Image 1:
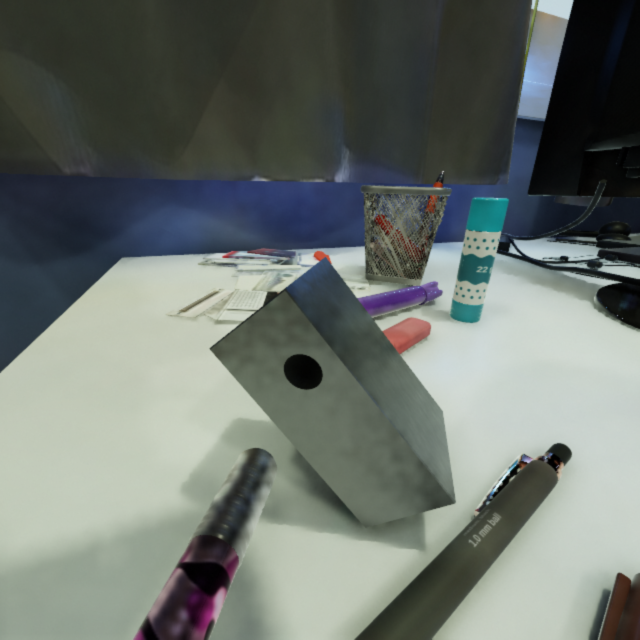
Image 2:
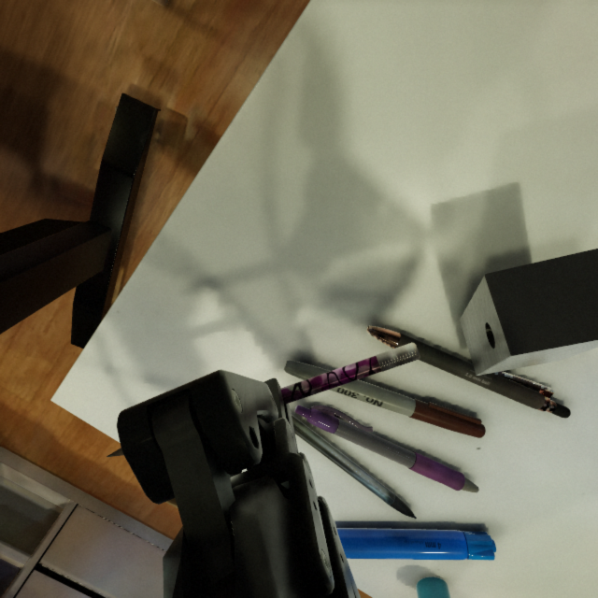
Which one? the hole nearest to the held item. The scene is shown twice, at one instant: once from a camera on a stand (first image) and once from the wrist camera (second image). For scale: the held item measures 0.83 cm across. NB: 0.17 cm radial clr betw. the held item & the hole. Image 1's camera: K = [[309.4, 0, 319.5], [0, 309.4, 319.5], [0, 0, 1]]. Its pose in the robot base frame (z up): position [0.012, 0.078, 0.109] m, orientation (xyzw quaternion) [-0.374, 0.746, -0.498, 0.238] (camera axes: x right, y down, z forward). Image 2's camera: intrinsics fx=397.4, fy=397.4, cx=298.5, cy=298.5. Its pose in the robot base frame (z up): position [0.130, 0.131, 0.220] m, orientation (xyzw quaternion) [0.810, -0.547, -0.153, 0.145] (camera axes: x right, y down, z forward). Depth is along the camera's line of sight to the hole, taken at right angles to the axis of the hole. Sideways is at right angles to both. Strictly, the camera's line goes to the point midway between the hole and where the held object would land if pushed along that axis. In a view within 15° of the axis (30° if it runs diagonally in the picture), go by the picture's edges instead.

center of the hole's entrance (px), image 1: [302, 372]
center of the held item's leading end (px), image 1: [259, 462]
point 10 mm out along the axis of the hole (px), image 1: [290, 392]
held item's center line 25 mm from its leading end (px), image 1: [187, 608]
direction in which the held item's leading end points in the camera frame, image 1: [0.17, -0.28, 0.94]
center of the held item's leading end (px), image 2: [417, 350]
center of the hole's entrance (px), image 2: [490, 335]
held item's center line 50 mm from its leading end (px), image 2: [315, 384]
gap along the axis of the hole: 31.6 mm
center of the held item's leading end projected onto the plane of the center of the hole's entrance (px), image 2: [489, 335]
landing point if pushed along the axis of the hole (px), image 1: [306, 377]
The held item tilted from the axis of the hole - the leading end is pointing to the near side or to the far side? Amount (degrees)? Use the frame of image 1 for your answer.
far side, 8 degrees
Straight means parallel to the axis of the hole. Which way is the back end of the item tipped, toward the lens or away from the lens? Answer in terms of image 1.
Toward the lens
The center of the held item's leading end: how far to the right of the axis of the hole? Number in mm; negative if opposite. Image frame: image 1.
1.7
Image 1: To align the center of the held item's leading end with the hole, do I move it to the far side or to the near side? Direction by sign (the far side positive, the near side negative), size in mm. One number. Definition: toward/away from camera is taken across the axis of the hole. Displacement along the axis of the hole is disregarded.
-1.0
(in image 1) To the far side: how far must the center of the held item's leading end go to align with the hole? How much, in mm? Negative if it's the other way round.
-1.0
